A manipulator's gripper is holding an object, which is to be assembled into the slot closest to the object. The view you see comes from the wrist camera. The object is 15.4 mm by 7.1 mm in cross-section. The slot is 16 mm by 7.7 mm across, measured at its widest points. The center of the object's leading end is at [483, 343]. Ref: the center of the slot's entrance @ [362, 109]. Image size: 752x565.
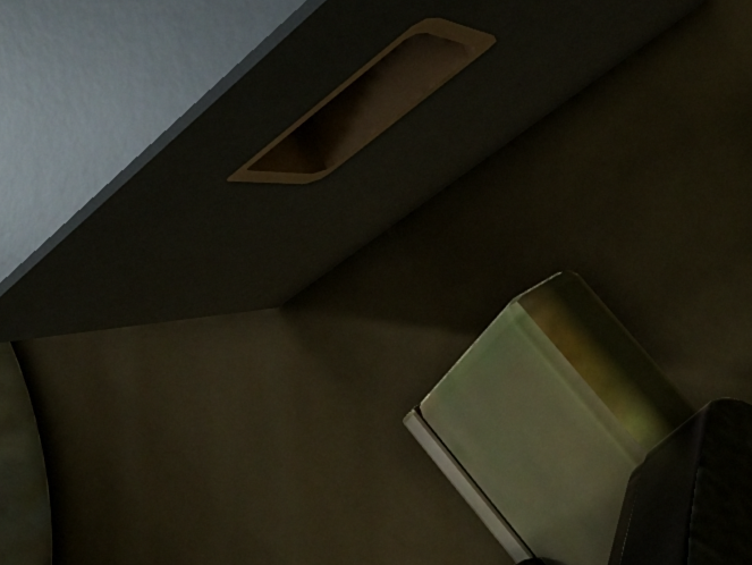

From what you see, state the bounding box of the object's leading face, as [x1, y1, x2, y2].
[399, 260, 572, 421]

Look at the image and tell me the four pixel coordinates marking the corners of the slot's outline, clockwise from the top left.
[245, 170], [413, 29], [481, 48], [321, 174]

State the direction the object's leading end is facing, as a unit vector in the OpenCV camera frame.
[-0.64, -0.75, 0.15]

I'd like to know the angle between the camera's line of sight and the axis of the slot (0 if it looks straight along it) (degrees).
66

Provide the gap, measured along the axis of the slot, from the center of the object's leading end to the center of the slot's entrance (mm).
17.2

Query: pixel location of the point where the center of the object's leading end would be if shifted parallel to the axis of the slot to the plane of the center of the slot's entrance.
[377, 127]

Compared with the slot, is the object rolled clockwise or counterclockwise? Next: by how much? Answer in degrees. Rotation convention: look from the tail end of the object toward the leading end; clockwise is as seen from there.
15° counterclockwise

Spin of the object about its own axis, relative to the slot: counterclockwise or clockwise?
Counterclockwise

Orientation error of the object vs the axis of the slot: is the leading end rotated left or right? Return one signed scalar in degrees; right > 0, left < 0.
-14

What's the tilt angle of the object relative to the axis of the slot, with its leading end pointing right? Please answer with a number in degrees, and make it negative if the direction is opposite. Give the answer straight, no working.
-14

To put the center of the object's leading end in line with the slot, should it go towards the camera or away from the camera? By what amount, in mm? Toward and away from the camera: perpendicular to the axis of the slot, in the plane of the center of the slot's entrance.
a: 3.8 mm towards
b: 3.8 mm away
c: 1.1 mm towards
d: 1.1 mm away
a

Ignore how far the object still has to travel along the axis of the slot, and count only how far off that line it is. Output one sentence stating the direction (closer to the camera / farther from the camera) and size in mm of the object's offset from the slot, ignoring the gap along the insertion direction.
The object is 3.8 mm farther from the camera.

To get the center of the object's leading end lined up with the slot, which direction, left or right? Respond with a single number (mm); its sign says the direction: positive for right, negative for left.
-0.4
